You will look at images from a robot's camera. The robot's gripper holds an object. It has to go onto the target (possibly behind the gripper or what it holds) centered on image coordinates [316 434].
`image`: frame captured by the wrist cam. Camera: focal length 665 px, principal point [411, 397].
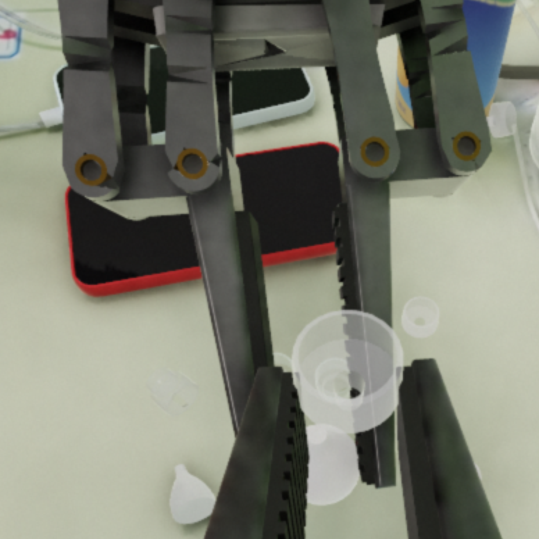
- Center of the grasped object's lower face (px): [349, 398]
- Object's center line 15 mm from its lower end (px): [348, 360]
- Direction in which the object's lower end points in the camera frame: [-0.07, 0.45, 0.89]
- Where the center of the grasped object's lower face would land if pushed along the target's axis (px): [350, 435]

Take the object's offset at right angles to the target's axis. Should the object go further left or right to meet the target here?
left

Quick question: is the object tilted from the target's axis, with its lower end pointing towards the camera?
Yes

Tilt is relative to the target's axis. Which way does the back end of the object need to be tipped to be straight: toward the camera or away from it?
The back end needs to be tipped toward the camera.

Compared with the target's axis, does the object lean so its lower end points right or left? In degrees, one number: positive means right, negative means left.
-1

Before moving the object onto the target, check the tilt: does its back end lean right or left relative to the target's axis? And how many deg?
Right, 1°
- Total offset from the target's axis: 7.5 mm
